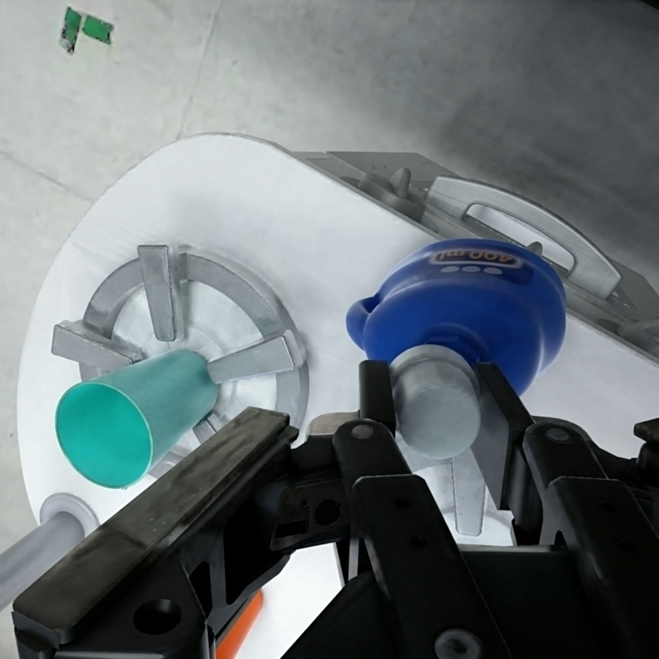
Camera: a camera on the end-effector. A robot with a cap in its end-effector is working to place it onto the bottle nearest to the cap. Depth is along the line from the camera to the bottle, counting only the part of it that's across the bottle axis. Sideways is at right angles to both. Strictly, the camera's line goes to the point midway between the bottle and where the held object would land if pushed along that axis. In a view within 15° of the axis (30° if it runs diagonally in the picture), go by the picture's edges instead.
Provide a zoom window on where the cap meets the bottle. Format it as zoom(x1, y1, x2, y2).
zoom(320, 270, 500, 450)
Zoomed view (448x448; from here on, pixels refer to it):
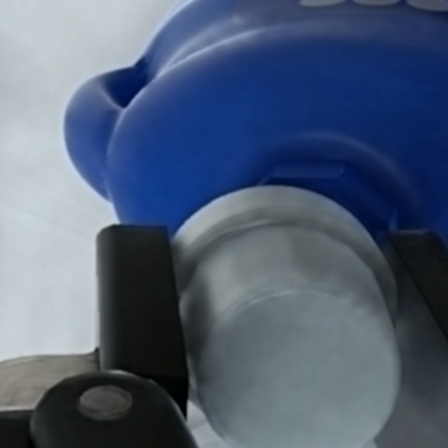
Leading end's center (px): [269, 296]
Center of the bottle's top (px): [307, 255]
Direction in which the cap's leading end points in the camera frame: [0.04, -0.24, 0.97]
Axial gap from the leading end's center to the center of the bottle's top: 12.9 mm
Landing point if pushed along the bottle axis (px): [288, 258]
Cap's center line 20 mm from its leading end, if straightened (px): [233, 366]
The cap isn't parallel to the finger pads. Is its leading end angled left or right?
Right
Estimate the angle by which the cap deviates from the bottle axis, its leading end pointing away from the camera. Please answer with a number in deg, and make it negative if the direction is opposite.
+8
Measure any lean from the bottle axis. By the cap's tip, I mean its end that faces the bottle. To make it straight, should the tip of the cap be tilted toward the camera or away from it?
The tip should be tilted 8° toward the camera.
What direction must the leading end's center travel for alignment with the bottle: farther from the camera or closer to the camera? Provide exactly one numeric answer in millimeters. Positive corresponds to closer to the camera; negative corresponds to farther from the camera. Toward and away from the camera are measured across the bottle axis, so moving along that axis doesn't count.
+1.4
